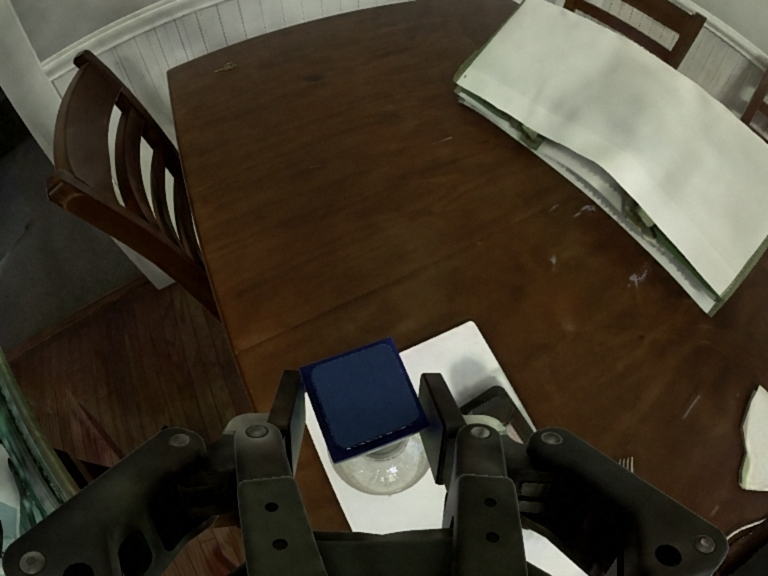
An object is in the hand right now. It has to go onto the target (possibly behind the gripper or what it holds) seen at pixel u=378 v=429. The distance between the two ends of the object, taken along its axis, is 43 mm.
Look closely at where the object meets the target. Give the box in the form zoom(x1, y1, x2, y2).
zoom(270, 320, 450, 500)
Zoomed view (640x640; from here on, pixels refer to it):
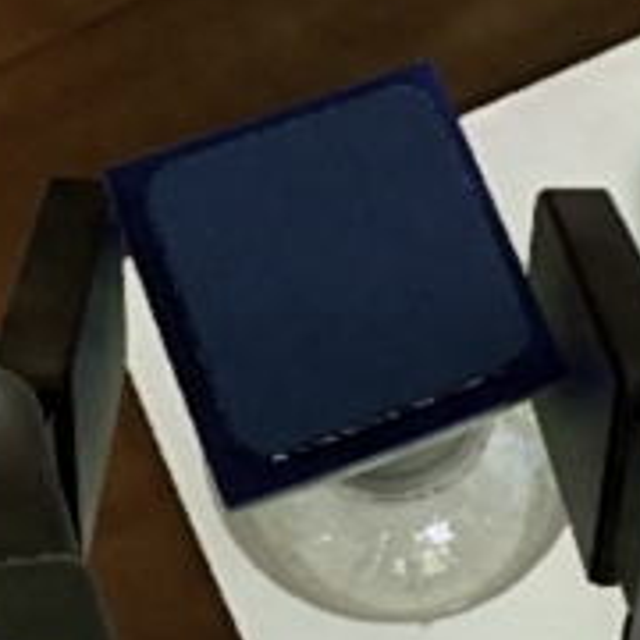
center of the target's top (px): (386, 387)
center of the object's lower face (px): (314, 339)
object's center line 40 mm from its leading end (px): (334, 271)
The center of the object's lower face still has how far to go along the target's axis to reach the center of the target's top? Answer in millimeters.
Unclear from nearly end-on: roughly 13 to 32 mm. A look from the side would help.
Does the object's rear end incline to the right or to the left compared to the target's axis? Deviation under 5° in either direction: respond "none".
right
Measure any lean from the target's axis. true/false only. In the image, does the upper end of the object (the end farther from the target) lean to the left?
false
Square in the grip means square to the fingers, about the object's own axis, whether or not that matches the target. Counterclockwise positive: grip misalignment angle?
+21°
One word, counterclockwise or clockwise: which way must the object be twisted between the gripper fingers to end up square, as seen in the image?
clockwise
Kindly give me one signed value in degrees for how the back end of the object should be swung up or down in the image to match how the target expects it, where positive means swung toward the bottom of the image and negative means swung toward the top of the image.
-2°
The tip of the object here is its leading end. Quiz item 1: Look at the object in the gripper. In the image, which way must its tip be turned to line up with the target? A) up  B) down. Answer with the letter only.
B
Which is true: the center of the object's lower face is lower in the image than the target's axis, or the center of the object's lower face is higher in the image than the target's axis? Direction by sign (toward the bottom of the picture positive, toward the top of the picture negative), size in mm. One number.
-2
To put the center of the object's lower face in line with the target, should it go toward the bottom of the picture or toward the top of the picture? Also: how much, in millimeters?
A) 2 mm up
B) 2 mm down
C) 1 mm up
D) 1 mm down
B
